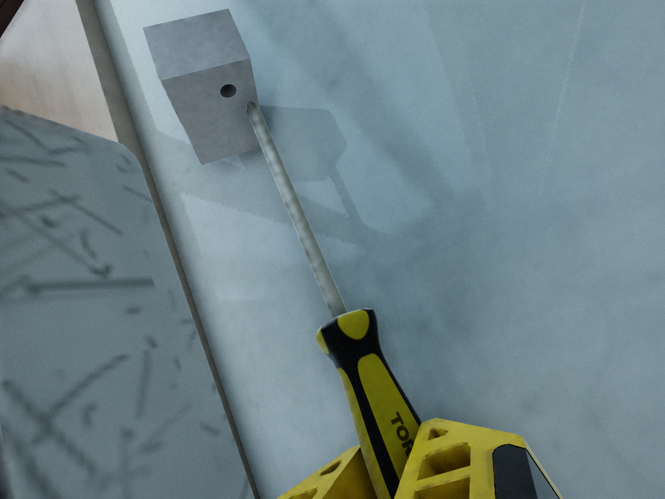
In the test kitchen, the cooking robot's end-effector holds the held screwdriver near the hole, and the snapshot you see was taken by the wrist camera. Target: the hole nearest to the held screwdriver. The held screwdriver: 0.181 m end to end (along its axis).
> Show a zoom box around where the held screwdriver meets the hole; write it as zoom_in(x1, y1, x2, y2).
zoom_in(200, 60, 310, 170)
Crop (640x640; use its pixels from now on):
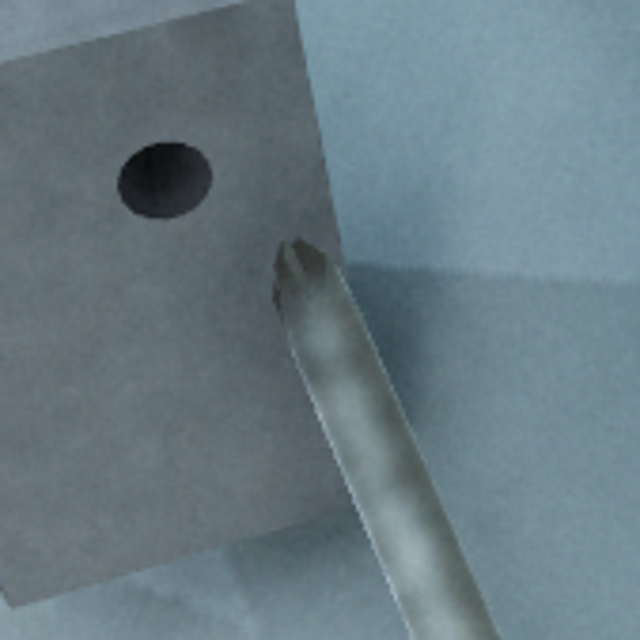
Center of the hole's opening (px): (165, 181)
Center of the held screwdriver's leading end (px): (289, 246)
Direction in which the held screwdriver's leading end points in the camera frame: [-0.39, -0.87, 0.31]
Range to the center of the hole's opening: 15.6 cm
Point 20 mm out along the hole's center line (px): (256, 408)
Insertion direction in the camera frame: [-0.38, -0.87, 0.32]
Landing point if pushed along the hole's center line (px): (264, 188)
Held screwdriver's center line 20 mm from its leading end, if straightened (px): (385, 472)
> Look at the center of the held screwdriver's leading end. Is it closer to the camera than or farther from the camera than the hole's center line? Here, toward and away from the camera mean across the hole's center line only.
Farther
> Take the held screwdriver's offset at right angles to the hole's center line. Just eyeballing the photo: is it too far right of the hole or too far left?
It's too far right.
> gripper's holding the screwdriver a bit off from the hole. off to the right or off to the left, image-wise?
to the right
